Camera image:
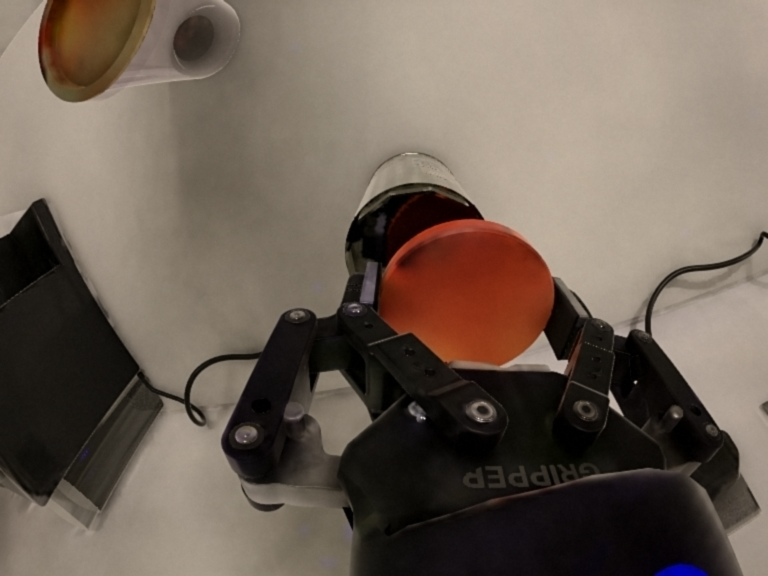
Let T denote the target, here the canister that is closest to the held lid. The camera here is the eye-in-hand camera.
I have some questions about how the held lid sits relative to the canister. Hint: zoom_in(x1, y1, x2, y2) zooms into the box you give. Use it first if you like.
zoom_in(330, 60, 740, 470)
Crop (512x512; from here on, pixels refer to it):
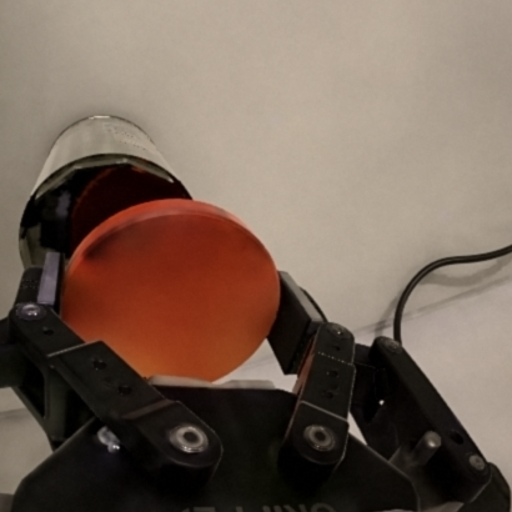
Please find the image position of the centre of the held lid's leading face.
[168, 299]
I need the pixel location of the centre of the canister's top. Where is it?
[112, 254]
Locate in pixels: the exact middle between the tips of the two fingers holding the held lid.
[162, 273]
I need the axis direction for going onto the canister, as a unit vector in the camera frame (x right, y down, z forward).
[0.05, -0.47, 0.88]
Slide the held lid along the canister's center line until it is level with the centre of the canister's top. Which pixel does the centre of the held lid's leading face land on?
[162, 278]
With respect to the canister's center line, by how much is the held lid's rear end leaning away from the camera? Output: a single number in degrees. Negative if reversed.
+5
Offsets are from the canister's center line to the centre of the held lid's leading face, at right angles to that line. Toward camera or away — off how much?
14.2 mm away from the camera.
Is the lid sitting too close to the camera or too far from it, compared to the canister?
Too far
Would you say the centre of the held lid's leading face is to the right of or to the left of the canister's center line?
right
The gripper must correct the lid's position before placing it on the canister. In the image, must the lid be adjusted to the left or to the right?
To the left
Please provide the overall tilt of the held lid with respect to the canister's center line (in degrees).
5 deg
